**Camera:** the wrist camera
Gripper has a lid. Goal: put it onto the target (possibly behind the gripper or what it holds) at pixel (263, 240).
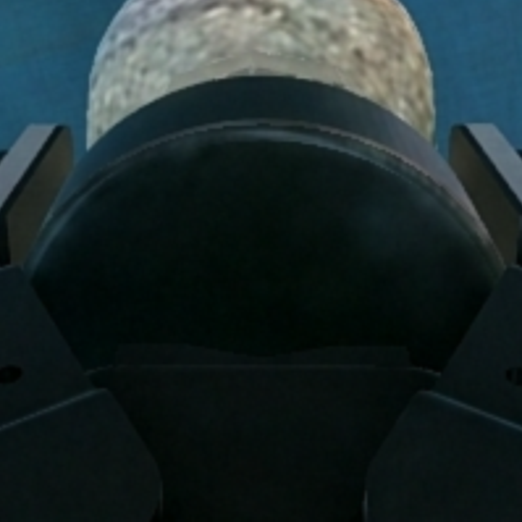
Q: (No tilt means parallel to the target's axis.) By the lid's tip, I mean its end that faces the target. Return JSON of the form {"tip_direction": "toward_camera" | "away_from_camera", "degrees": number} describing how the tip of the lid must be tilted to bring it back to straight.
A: {"tip_direction": "away_from_camera", "degrees": 7}
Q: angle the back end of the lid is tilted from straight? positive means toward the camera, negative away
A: -7°
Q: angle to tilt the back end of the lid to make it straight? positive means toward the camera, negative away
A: +7°
